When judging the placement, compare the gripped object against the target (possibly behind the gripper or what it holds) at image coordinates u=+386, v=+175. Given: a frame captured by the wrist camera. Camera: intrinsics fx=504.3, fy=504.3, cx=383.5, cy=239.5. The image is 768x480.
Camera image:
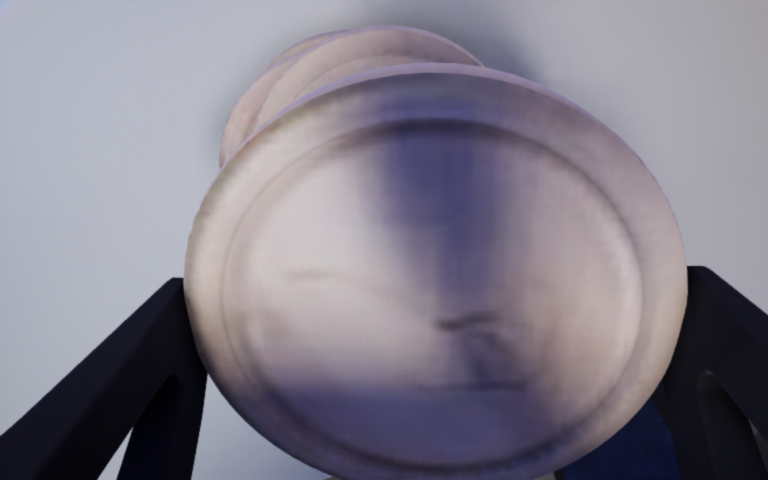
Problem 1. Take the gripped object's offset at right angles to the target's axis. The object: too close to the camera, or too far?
Too close

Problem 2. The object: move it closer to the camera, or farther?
Farther

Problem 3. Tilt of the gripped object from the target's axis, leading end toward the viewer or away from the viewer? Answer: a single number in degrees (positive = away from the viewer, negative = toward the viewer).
4

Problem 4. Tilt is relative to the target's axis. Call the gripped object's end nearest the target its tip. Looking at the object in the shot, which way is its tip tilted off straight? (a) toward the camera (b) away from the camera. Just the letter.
b

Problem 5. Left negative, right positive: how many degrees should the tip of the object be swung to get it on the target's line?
-4°

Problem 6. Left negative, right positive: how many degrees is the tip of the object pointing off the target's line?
4°
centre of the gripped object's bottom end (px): (425, 299)
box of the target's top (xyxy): [250, 29, 523, 286]
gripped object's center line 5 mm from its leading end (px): (425, 316)
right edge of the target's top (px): (524, 167)
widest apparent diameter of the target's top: 274 px
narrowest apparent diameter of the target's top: 256 px
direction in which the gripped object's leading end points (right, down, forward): [0.07, -0.44, 0.90]
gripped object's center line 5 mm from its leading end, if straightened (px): (427, 317)
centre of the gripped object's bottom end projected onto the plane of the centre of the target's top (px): (410, 163)
